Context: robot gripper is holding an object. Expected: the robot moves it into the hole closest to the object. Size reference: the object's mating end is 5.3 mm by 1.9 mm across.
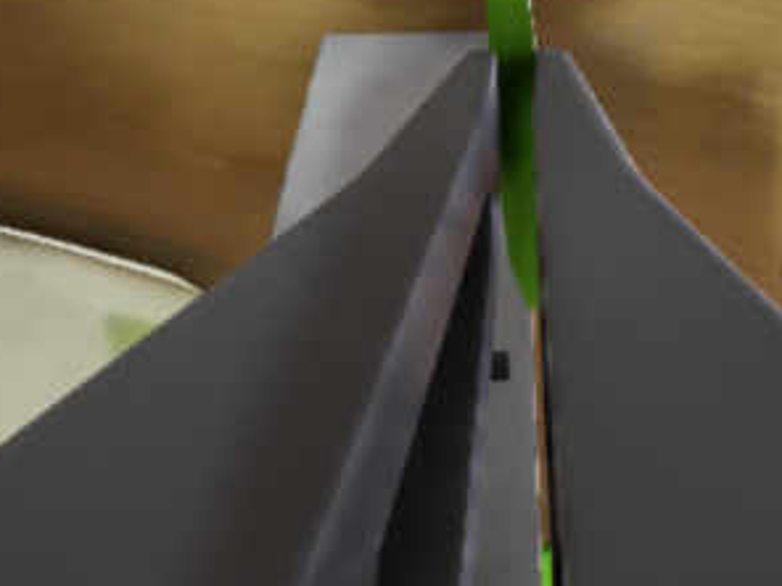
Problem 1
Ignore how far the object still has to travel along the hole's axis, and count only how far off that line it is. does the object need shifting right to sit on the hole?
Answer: no

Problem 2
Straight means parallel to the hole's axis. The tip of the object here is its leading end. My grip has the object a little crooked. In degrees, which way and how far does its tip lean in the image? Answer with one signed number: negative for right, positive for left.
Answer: -5°

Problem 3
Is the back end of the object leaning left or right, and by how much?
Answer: Left, 5°

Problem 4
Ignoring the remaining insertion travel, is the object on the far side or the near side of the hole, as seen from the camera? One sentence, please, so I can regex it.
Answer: It is on the near side.
